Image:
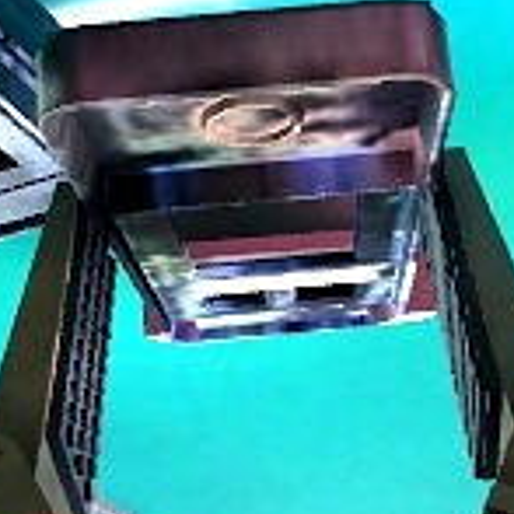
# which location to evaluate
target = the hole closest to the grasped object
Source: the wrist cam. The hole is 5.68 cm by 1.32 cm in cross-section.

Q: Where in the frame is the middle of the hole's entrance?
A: (292, 275)
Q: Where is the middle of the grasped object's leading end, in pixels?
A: (284, 311)
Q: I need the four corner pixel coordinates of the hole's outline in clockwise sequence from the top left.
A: (182, 259), (396, 242), (400, 292), (186, 309)
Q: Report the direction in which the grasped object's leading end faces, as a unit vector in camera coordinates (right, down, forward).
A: [-0.01, 0.28, 0.96]
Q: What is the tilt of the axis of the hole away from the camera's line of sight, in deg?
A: 5 degrees
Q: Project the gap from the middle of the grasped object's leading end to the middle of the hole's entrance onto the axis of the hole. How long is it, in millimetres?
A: Hard to tell from nearly end-on: about 17 to 47 mm. A side view would help.
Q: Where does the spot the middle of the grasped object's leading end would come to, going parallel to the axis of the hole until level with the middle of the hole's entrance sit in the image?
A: (283, 316)
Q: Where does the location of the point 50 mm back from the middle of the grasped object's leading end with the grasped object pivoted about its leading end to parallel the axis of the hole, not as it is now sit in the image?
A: (287, 297)
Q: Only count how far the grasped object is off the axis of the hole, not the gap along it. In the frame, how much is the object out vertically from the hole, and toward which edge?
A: 11 mm, toward the bottom edge
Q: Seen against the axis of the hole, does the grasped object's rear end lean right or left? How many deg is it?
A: left, 3 degrees
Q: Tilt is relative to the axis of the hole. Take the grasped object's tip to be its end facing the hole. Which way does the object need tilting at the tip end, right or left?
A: Left
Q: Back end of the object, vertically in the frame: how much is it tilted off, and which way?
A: 12°, up
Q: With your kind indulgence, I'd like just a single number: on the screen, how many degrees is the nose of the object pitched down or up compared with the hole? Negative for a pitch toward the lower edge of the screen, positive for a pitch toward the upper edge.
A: -12°
